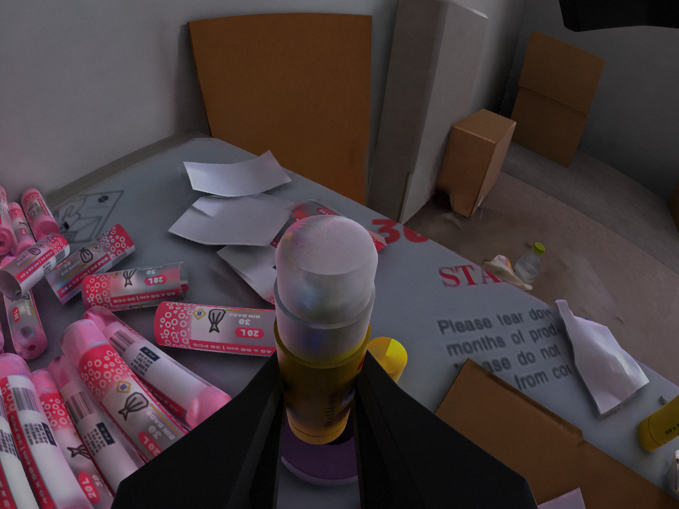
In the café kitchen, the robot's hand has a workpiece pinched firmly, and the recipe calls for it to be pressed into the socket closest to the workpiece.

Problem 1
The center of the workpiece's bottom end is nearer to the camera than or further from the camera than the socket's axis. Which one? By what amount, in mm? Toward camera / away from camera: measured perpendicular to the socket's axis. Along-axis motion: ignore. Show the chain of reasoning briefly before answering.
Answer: Lower end at [317, 417], socket at [332, 419]
Gap along the axis ≈ 24.7 mm
Pushed straight in, it lands at [316, 433]
Its miss has a component of 16.1 px nearer to the camera
Scale that way ≈ 1.87 px/mm
Offset = 16.1 / 1.87 = 8.6 mm
Answer: 8.6 mm nearer

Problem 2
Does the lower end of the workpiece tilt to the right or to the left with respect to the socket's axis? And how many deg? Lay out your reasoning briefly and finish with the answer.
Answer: Lower end at [317, 417]
50 mm back along its center line: [320, 359]
If it were straight, that would be at [322, 362]
The difference has a component of 2.2 px to the left
At about 3.41 px/mm, that's 2.2 / 3.41 = 0.6 mm
Its back end leans asin(0.6 / 50) = 1° that way, so its lower end points to the right
Answer: 1° right

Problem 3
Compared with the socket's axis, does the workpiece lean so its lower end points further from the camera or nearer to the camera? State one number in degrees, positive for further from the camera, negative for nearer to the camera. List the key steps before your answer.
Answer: If it were straight, the workpiece would be seen about 19° from end-on
It's seen about 20° from end-on
Its back end leans 20 - 19 = 1° further from the camera, so its lower end points nearer to the camera
Answer: -1
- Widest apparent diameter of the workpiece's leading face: 59 px
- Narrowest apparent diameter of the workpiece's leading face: 53 px
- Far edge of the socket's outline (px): [336, 395]
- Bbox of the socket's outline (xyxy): [306, 395, 359, 444]
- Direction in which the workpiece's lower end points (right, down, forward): [-0.07, 0.74, 0.67]
